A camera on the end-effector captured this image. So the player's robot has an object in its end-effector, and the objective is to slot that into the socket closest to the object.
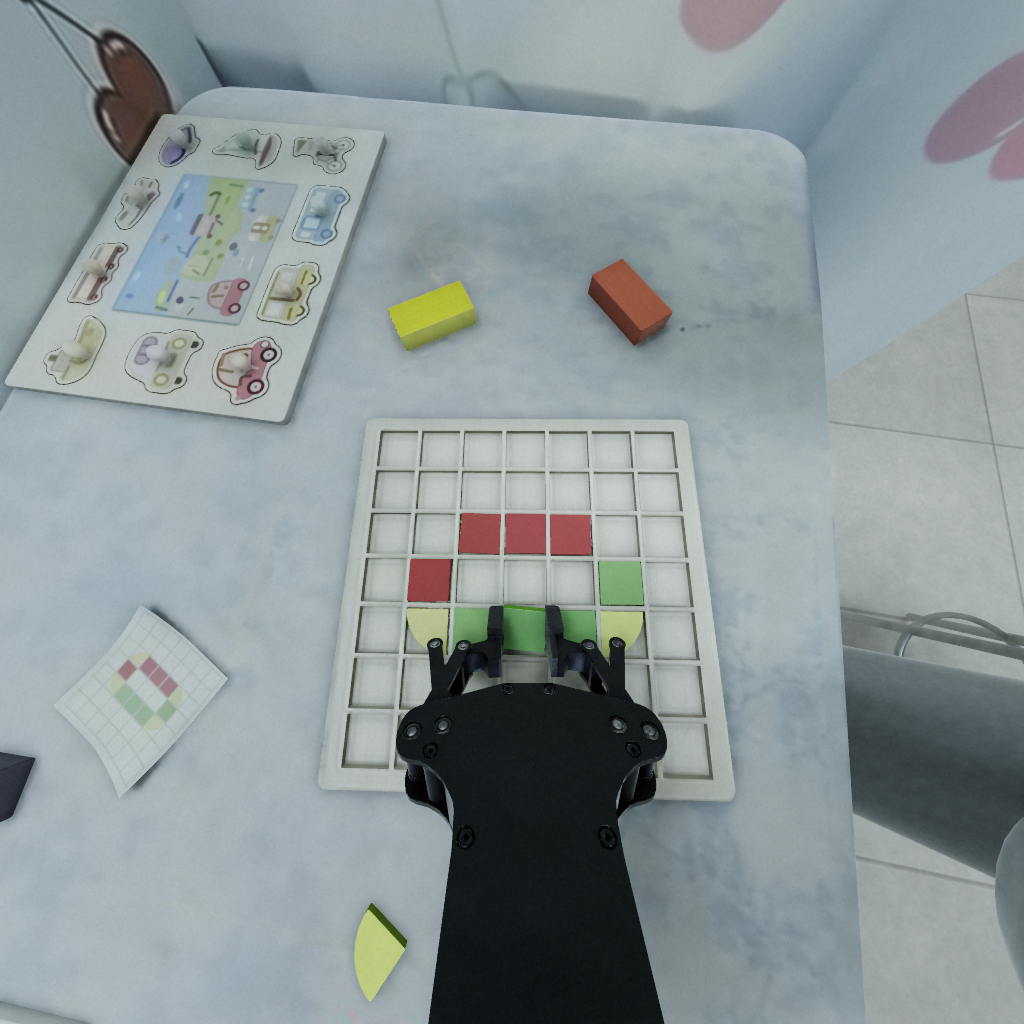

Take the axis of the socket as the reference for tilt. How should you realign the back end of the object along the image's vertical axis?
Tilt it up
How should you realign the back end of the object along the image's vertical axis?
Tilt it up
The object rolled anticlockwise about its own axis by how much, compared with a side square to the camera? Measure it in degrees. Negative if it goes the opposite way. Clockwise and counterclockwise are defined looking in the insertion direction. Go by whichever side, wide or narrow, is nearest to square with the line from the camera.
-10
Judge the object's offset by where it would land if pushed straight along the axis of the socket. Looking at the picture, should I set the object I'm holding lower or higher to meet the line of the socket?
lower
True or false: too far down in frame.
False
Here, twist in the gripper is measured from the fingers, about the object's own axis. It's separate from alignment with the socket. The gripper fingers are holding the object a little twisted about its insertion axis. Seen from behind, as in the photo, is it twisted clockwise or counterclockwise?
Clockwise
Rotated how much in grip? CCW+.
-7°
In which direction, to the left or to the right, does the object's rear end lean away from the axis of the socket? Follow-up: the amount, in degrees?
Can't tell exactly from this view: somewhere between 4 deg left and 29 deg right. A closer look or another angle would help.
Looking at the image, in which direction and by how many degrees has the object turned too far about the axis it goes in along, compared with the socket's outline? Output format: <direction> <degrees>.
clockwise 6
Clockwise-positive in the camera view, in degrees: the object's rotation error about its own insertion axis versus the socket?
6°
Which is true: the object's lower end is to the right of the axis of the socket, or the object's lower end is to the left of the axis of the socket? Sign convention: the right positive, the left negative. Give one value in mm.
-0.6
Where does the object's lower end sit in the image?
(524, 626)
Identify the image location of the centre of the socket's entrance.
(524, 632)
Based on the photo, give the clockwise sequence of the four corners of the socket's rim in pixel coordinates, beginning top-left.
(502, 608), (547, 609), (547, 657), (501, 656)
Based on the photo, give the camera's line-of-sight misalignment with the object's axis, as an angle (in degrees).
34
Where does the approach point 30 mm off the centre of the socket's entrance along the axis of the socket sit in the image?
(526, 642)
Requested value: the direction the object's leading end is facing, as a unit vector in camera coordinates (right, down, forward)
[0.00, -0.24, 0.97]
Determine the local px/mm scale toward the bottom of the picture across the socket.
1.8
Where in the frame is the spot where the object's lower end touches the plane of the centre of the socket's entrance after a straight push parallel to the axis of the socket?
(523, 624)
